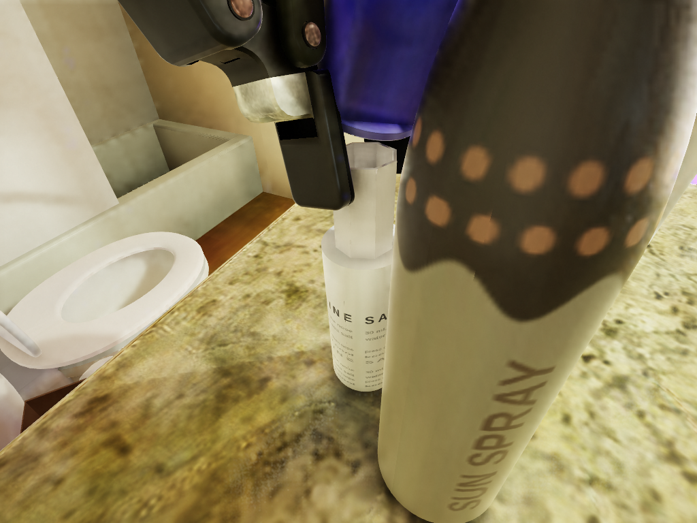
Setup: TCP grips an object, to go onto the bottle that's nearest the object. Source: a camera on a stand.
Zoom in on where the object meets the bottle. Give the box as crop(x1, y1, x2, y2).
crop(210, 0, 490, 280)
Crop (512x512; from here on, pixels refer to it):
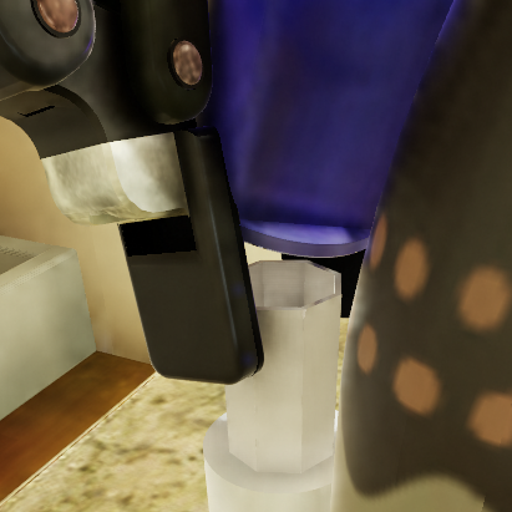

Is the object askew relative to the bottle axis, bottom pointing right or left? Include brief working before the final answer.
Bottom at (281, 203)
20 mm back along its center line: (313, 74)
If it were straight, that would be at (281, 67)
The difference has a component of 32.0 px right
At about 6.66 px/mm, that's 32.0 / 6.66 = 4.8 mm
Its tail end leans asin(4.8 / 20) = 14° that way, so its bottom points left
Answer: left

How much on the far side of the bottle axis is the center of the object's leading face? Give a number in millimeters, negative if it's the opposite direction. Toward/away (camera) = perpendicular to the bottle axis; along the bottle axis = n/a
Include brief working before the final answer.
Bottom at (281, 203), bottle at (280, 283)
Gap along the axis ≈ 14.4 mm
Pushed straight on, it lands at (282, 284)
Its miss has a component of 0.7 px towards the camera
Scale that way ≈ 2.25 px/mm
Offset = 0.7 / 2.25 = 0.3 mm
Answer: -0.3

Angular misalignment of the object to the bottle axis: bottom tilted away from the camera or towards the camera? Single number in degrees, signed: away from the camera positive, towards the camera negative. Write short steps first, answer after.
If it were straight, the object would be seen about 73° from end-on
It's seen about 66° from end-on
Its tail end leans 73 - 66 = 7° towards the camera, so its bottom points away from the camera
Answer: +7
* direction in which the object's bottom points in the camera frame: [-0.21, 0.67, 0.71]
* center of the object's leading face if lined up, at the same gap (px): (280, 203)
